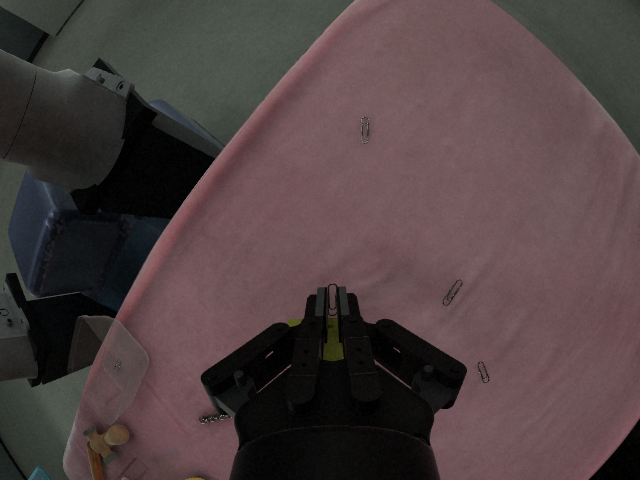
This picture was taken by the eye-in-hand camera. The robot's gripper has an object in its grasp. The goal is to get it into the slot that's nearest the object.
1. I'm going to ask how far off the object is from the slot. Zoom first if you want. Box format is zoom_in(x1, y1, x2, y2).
zoom_in(280, 250, 380, 350)
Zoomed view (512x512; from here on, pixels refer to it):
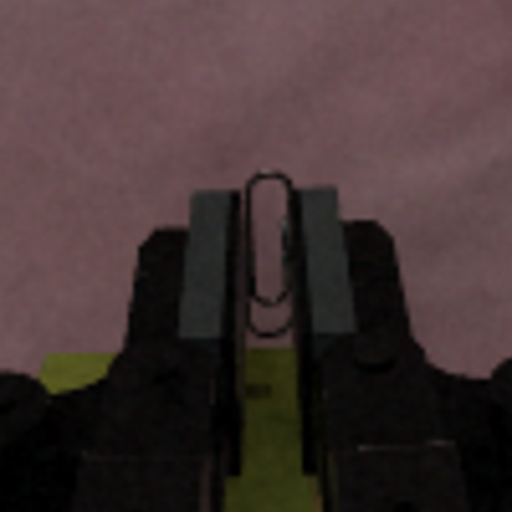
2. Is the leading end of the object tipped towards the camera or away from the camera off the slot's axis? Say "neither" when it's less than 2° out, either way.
neither
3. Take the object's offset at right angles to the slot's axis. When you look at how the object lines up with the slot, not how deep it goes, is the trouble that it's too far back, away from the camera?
Yes
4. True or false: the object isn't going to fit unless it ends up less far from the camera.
True
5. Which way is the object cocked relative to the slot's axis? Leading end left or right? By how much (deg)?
left, 5°
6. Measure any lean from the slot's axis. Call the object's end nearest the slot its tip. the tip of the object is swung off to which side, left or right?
left
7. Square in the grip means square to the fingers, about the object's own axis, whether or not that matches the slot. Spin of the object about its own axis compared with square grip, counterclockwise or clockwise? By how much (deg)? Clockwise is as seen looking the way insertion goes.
Can't tell exactly from this view: somewhere between 24° clockwise and 12° counterclockwise. I'd look again from closer, or from another side.
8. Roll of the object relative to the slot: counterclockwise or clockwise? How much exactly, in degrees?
Unclear from this view: probably between 11° clockwise and 25° counterclockwise. I'd look again from closer, or from another side.
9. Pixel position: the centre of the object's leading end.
(271, 337)
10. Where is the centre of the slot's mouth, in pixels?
(239, 391)
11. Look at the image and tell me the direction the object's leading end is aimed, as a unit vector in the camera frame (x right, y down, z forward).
[0.05, 0.93, 0.36]
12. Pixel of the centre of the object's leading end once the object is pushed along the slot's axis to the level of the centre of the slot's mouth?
(273, 349)
